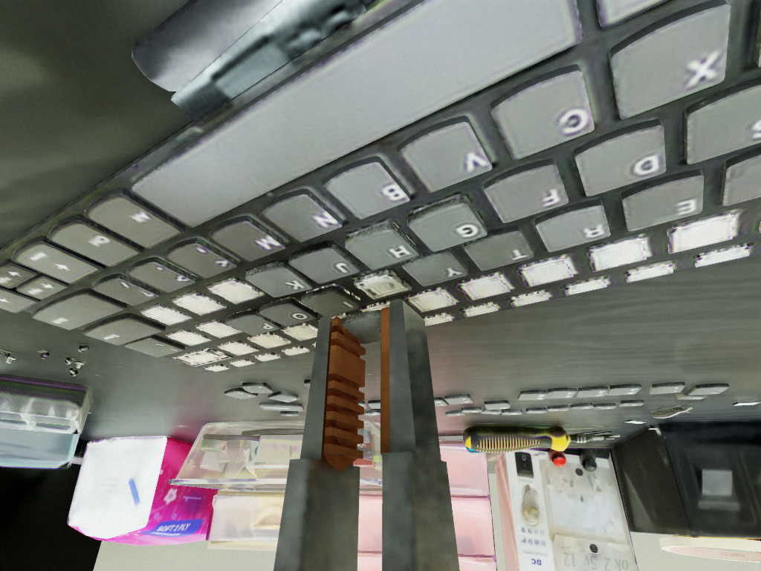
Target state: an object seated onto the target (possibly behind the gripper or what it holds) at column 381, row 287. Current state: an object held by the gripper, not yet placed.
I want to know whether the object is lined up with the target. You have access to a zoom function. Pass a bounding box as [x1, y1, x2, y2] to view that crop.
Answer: [290, 210, 440, 360]
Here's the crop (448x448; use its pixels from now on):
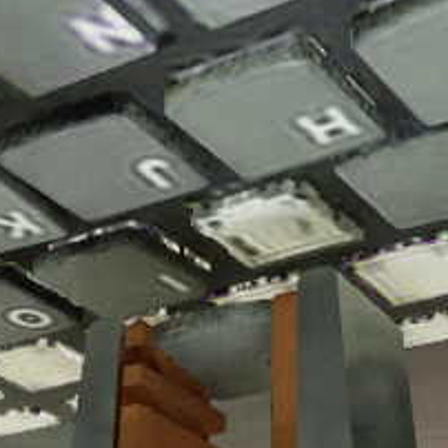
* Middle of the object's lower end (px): (248, 341)
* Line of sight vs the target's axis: 61°
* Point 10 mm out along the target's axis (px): (272, 318)
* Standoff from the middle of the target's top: 12.8 mm
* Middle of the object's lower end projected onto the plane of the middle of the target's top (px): (252, 229)

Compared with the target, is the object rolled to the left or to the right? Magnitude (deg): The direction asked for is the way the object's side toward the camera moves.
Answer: Right, 5°

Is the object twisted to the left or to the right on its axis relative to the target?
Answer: Right

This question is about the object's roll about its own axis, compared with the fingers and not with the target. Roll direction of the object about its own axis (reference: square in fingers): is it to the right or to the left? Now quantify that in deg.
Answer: Right, 1°

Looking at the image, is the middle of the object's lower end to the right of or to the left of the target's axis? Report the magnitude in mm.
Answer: Left, 2.4 mm

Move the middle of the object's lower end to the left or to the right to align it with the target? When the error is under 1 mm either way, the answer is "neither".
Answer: Right

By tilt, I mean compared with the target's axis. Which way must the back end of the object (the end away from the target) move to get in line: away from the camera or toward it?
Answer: Away from the camera

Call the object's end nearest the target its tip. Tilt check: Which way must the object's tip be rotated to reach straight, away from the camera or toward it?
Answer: The tip must be rotated 4° toward the camera.
